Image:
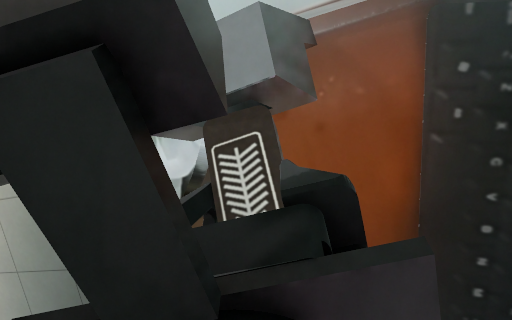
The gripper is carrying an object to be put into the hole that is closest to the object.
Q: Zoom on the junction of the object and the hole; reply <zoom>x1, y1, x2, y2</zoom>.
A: <zoom>190, 80, 350, 240</zoom>
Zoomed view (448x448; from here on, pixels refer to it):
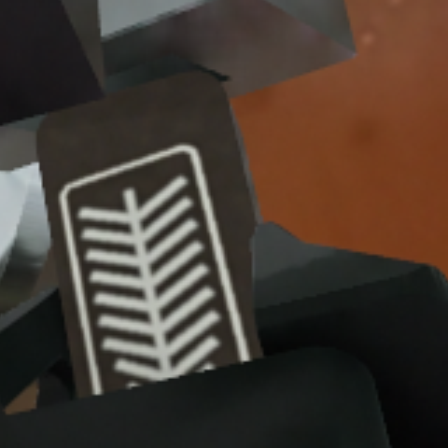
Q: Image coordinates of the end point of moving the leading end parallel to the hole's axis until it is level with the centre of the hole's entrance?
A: (133, 95)
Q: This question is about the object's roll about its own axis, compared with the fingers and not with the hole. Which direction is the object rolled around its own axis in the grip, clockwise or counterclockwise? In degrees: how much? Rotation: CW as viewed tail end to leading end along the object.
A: 1° clockwise
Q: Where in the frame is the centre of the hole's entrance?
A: (110, 99)
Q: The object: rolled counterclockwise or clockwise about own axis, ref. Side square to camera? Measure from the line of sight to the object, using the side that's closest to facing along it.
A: Counterclockwise
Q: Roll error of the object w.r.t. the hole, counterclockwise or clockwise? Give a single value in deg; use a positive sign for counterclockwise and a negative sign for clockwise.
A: -18
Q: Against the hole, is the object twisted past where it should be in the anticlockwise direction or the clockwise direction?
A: clockwise
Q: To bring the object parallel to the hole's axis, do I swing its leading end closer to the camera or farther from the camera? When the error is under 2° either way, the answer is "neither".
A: Closer
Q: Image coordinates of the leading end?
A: (136, 109)
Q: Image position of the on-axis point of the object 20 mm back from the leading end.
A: (158, 211)
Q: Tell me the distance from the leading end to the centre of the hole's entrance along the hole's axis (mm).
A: 2.9
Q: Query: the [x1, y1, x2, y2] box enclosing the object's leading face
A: [40, 66, 224, 148]
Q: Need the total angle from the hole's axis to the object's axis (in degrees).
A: 7
